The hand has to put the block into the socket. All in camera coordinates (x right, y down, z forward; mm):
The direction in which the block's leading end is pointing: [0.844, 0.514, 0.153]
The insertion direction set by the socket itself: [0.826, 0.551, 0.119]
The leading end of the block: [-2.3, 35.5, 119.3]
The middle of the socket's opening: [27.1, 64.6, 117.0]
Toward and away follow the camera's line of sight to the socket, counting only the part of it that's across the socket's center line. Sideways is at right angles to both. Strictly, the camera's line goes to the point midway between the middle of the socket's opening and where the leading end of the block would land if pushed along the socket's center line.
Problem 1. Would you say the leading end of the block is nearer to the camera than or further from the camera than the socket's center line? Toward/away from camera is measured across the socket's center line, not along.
Further

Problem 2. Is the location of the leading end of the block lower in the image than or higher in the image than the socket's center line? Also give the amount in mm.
Higher, 10 mm

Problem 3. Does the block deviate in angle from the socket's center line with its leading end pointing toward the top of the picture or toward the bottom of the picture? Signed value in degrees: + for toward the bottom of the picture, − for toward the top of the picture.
-3

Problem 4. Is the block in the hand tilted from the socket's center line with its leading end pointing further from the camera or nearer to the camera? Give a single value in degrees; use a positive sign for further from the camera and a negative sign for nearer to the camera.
1
